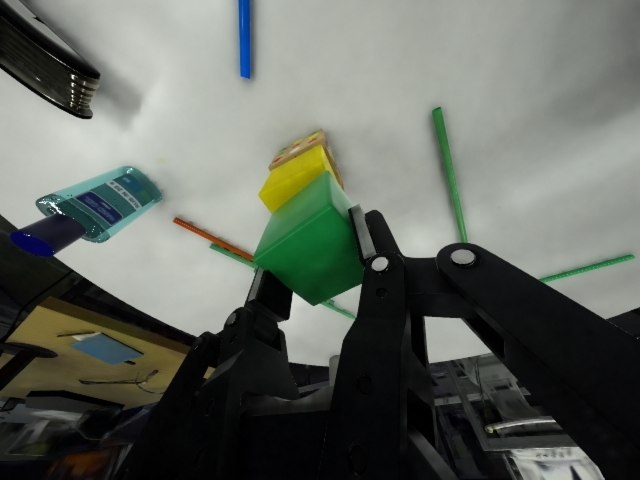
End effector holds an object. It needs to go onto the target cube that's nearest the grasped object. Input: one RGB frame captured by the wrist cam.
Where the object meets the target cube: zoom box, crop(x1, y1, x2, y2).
crop(220, 100, 440, 320)
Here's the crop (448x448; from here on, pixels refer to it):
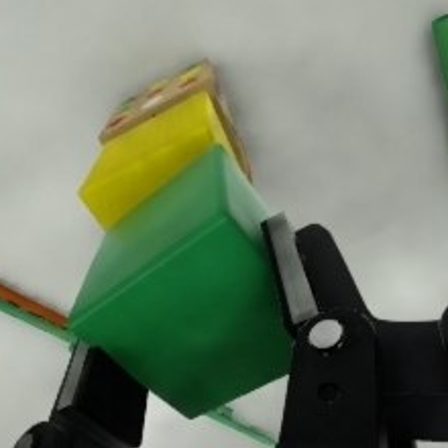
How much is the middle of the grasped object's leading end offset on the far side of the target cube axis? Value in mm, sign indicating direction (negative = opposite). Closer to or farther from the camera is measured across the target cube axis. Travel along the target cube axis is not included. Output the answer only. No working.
3.0
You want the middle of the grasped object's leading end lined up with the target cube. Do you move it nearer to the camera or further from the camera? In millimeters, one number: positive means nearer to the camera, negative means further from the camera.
3.0
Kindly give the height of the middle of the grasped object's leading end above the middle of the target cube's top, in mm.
4.8
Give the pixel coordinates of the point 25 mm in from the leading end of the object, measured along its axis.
(204, 280)
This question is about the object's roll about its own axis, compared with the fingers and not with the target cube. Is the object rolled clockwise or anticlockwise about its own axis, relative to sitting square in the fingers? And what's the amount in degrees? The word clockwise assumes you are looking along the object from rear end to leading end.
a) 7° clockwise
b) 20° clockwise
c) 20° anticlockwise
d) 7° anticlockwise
d
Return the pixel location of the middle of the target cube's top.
(175, 223)
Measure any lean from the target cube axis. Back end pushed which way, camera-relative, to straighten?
Away from the camera.
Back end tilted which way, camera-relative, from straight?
Toward the camera.
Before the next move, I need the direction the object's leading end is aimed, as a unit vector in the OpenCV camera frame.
[0.00, -0.59, 0.81]
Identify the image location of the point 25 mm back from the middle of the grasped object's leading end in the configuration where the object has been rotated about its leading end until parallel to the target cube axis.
(205, 283)
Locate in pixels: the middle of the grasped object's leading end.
(204, 239)
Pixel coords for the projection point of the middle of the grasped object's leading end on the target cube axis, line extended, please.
(174, 230)
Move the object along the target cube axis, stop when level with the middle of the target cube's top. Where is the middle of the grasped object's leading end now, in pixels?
(204, 232)
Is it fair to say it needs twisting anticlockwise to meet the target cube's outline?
No
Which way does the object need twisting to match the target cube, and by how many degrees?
Clockwise, 12°
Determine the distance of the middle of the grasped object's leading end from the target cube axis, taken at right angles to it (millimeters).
11.0
